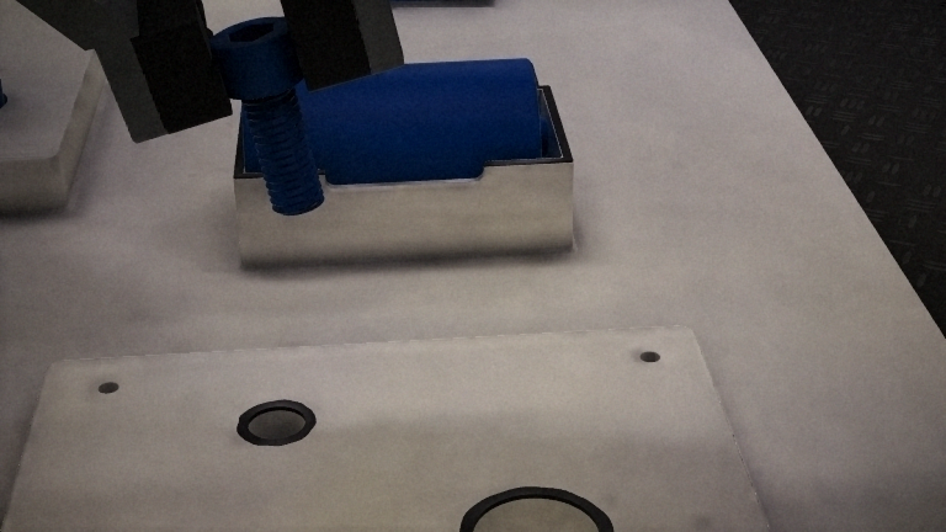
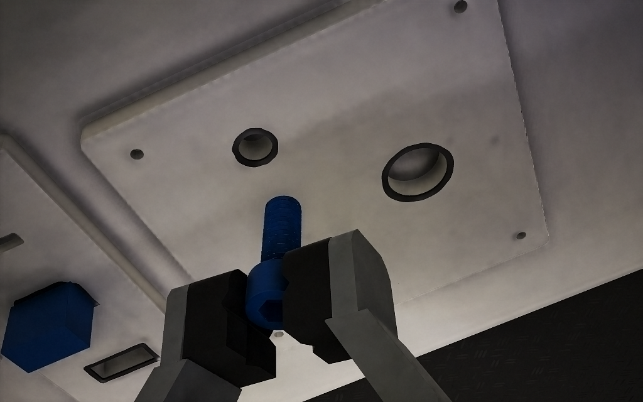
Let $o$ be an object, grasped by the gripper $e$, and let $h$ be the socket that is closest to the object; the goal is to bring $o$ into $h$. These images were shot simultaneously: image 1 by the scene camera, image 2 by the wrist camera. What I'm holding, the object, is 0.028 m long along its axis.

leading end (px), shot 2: (283, 208)
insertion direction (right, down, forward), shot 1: [0.02, 0.88, 0.48]
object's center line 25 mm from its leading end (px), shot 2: (278, 298)
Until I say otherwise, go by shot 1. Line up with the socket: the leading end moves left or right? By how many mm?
left, 6.2 mm
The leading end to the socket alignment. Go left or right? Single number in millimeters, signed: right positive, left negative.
-6.2
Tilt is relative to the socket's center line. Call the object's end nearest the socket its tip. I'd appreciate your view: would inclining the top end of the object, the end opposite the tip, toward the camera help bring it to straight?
Yes
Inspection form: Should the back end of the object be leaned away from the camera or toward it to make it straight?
The back end should be leaned 2° toward the camera.
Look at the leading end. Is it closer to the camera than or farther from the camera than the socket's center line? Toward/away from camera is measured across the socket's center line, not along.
farther
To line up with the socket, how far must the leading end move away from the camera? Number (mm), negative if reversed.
-6.2
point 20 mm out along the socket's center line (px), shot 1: (266, 313)
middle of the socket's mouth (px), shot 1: (276, 422)
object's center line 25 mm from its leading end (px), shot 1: (256, 51)
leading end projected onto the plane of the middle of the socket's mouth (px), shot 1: (313, 397)
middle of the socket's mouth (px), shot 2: (255, 148)
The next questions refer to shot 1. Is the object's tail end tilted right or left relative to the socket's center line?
left
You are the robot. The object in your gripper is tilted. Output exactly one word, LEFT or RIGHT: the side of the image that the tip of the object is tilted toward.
RIGHT
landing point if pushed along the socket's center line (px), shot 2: (264, 121)
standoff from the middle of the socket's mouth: 35.0 mm
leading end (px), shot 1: (298, 204)
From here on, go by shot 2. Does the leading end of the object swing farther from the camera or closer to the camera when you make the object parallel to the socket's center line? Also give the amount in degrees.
farther, 1°
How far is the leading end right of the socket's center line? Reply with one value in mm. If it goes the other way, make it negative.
3.8
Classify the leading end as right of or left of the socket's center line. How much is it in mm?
right, 3.8 mm
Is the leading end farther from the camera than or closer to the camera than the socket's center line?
closer
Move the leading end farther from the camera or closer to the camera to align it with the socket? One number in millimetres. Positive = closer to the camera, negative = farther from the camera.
-8.0
